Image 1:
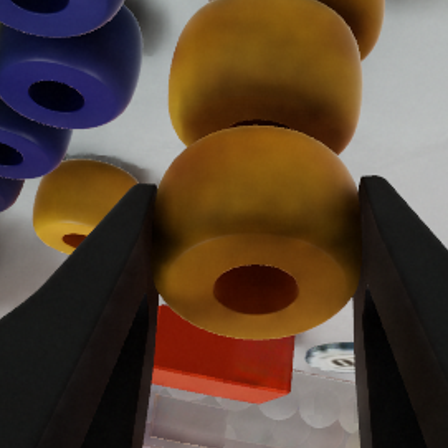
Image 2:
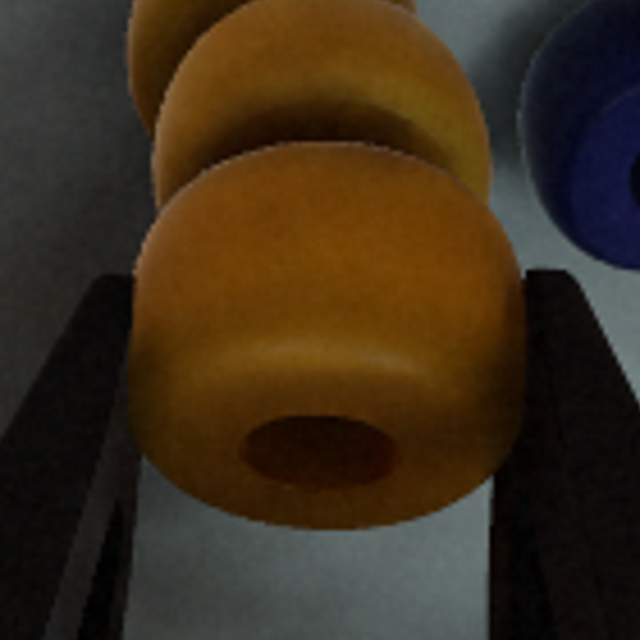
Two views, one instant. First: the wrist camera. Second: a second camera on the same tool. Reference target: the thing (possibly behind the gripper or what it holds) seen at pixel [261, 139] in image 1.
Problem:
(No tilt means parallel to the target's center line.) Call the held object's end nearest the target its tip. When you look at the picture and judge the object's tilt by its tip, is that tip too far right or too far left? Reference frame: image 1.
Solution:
The tip is too far left.
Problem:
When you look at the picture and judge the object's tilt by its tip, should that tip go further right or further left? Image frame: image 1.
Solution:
The tip should go further right.
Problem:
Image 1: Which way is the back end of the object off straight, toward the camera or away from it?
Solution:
Toward the camera, by 17°.
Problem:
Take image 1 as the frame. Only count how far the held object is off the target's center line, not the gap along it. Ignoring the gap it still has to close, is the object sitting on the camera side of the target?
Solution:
No
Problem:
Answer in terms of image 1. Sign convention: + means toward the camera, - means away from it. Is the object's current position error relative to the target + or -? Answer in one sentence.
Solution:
The error is -.
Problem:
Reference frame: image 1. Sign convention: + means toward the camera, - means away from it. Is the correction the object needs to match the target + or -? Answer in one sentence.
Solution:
The correction is +.
